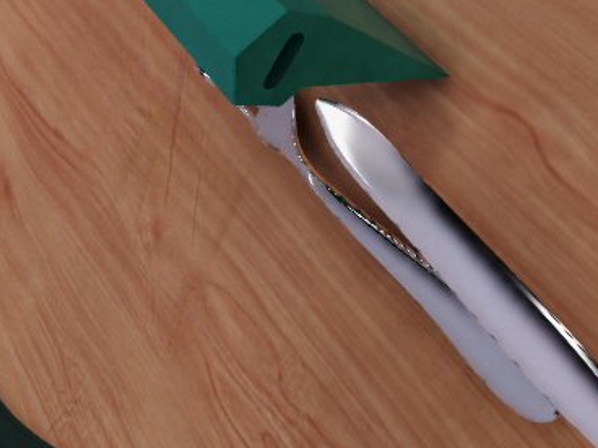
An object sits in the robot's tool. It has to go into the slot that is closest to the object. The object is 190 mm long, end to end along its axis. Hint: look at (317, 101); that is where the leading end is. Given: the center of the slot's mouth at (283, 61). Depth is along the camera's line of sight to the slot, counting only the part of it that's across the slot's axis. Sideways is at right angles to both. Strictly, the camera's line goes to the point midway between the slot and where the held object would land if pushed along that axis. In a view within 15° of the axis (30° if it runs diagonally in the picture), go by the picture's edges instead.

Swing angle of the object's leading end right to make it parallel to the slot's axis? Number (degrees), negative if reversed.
-1

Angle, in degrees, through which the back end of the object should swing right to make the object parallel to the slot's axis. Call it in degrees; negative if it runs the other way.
+1

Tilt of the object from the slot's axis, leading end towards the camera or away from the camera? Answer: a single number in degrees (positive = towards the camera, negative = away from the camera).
0

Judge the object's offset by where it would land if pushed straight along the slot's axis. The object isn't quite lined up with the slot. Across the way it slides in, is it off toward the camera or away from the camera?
away

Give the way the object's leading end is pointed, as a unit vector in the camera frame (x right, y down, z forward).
[-0.59, -0.62, 0.51]

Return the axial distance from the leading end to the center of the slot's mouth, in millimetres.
10

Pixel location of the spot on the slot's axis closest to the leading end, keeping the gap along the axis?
(310, 90)

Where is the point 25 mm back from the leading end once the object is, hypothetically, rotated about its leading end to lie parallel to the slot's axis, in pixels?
(393, 181)

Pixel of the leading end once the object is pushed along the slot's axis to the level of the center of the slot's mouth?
(291, 72)
